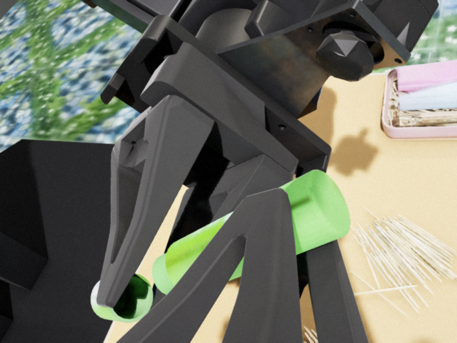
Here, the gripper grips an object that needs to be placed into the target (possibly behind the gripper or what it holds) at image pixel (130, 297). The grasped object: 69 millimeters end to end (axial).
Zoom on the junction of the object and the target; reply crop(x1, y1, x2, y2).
crop(70, 180, 230, 340)
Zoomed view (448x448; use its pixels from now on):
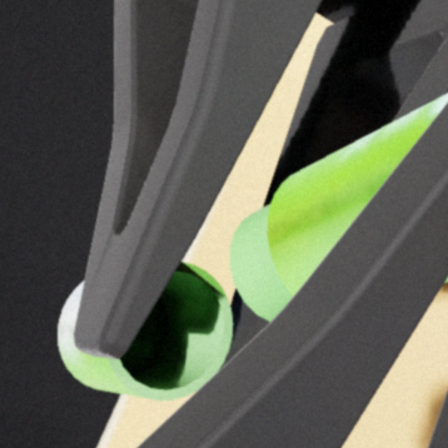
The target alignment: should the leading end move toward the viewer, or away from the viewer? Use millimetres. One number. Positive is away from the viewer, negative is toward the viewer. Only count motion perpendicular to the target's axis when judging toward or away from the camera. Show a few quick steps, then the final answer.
Leading end at (276, 265), target at (170, 329)
Gap along the axis ≈ 25.6 mm
Pushed straight in, it lands at (200, 272)
Its miss has a component of 27.7 px away from the viewer
Scale that way ≈ 6.64 px/mm
Offset = 27.7 / 6.64 = 4.2 mm
So: -4.2
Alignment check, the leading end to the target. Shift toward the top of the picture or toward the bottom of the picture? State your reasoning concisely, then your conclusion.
Leading end at (276, 265), target at (170, 329)
Gap along the axis ≈ 25.6 mm
Pushed straight in, it lands at (200, 272)
Its miss has a component of 56.5 px toward the top of the picture
Scale that way ≈ 7.22 px/mm
Offset = 56.5 / 7.22 = 7.8 mm
So: Down
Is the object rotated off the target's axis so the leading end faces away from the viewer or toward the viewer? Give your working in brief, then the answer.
Leading end at (276, 265)
10 mm back along its center line: (327, 242)
If it were straight, that would be at (312, 262)
The difference has a component of 16.4 px away from the viewer
At about 7.32 px/mm, that's 16.4 / 7.32 = 2.2 mm
Its rear end leans asin(2.2 / 10) = 13° that way, so its leading end points toward the viewer
So: Toward
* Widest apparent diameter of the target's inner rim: 121 px
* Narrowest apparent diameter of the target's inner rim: 106 px
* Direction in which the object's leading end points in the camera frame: [-0.71, 0.43, 0.56]
